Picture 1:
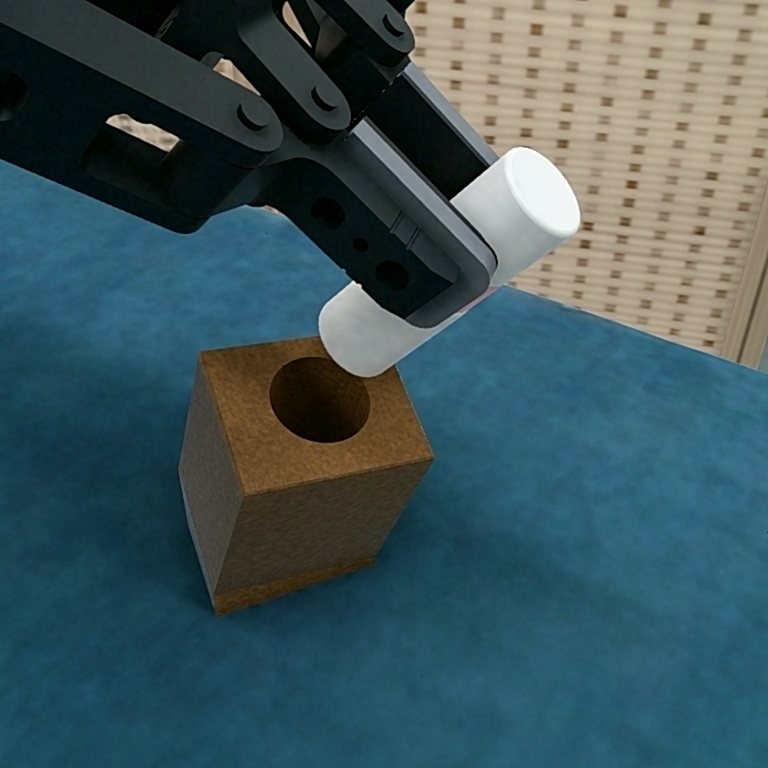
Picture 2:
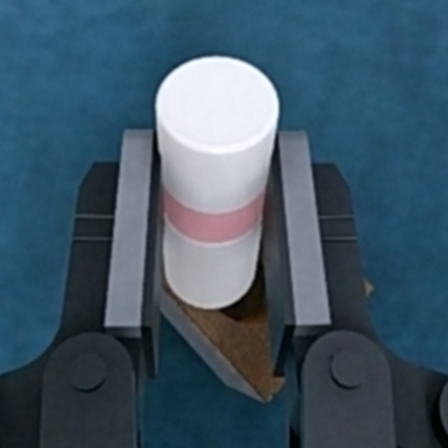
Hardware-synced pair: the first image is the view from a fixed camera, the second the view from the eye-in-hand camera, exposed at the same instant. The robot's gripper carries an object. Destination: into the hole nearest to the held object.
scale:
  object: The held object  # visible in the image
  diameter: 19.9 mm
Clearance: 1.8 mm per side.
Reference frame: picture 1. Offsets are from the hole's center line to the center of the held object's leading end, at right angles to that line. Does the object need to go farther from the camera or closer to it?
Closer to the camera, by 11 mm.
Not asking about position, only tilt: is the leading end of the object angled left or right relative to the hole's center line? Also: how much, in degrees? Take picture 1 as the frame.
23 degrees left
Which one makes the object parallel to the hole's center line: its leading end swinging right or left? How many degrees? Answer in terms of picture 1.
23 degrees right
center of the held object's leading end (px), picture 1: [352, 339]
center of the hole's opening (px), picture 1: [320, 398]
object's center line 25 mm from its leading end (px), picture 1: [423, 284]
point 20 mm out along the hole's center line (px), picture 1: [340, 346]
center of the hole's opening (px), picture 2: [252, 272]
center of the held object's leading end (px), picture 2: [210, 267]
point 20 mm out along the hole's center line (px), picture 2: [271, 267]
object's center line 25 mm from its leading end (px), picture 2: [212, 211]
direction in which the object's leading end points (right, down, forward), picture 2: [-0.06, 0.60, 0.80]
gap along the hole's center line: 10 mm
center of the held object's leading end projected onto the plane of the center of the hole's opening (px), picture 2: [203, 270]
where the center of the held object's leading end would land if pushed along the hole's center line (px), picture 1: [342, 364]
